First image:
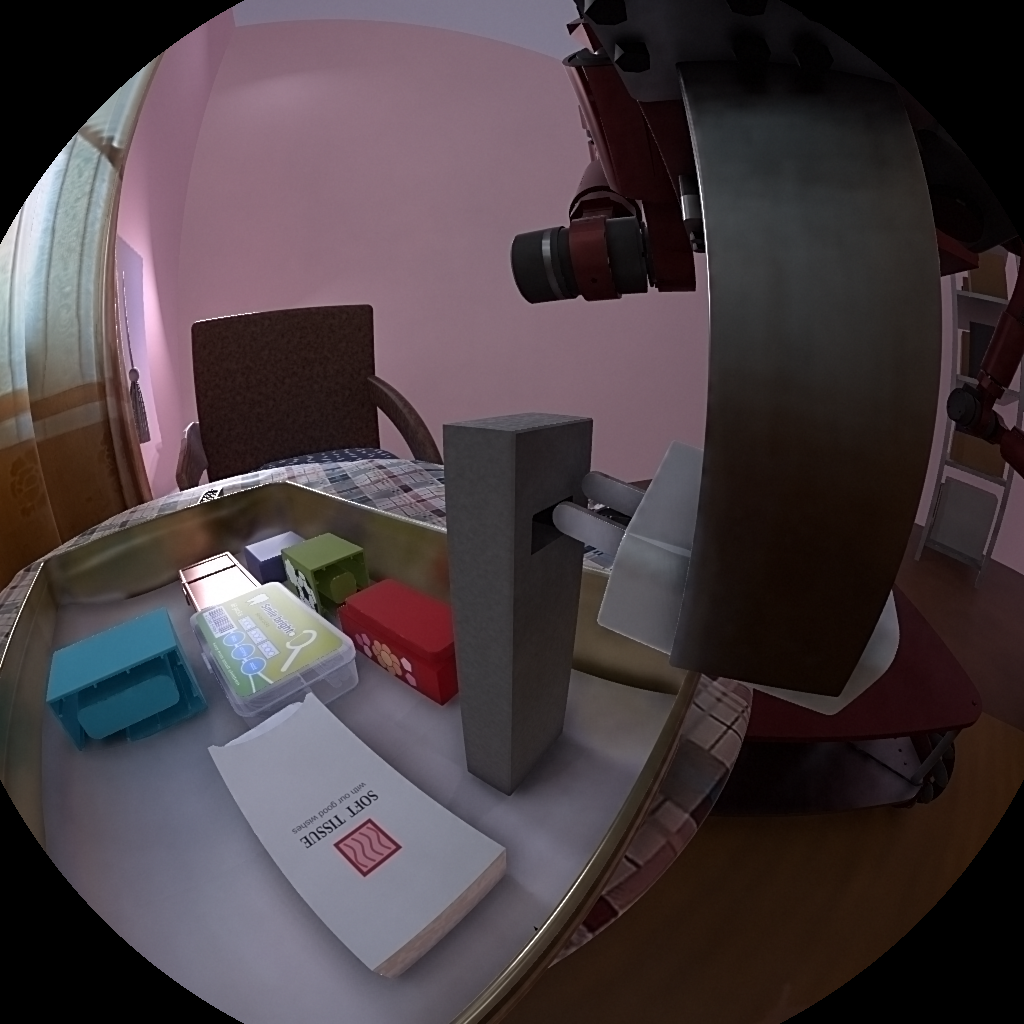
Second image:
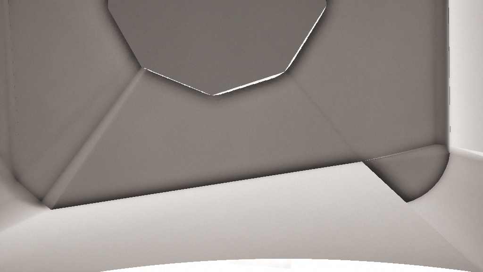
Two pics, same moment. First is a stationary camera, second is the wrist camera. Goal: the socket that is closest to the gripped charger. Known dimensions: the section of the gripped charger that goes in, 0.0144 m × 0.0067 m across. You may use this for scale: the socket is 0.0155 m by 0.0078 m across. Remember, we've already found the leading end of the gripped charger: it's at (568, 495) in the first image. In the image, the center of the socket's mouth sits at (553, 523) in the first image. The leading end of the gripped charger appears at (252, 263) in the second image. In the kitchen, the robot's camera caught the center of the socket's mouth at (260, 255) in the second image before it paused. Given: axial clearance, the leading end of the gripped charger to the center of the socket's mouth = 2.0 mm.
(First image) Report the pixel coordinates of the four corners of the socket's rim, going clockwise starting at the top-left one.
(532, 515), (573, 494), (570, 529), (531, 555)

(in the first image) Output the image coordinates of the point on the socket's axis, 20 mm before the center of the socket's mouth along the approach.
(651, 548)

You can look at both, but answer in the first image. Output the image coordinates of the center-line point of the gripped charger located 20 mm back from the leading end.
(667, 532)

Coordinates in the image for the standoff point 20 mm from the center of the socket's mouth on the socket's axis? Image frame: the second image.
(267, 178)

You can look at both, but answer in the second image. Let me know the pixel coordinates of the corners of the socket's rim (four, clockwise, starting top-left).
(227, 241), (293, 247), (295, 269), (224, 263)

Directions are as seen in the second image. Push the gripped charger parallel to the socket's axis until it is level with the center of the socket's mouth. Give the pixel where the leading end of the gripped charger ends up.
(251, 270)

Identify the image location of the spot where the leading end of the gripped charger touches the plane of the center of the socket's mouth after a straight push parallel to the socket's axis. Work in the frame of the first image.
(559, 493)

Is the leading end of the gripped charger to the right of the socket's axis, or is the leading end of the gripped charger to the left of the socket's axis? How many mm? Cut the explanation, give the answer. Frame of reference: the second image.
left, 1.5 mm

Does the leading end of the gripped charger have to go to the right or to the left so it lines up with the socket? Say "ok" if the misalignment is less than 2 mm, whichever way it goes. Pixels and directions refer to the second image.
ok

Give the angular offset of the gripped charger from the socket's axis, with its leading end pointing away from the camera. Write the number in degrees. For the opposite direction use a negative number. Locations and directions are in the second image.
-10.2

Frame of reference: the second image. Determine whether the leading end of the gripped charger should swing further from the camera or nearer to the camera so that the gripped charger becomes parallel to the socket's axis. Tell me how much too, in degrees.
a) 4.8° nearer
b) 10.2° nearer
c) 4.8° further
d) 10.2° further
d

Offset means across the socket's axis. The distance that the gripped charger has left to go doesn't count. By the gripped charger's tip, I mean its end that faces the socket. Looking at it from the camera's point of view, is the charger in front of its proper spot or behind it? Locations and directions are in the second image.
front

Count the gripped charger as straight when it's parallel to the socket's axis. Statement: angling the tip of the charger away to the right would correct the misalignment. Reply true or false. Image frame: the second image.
false

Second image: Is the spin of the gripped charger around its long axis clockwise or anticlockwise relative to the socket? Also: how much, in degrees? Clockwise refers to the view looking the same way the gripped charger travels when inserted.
anticlockwise, 14.5°

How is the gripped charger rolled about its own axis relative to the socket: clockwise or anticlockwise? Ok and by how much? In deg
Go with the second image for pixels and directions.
anticlockwise, 14.5°
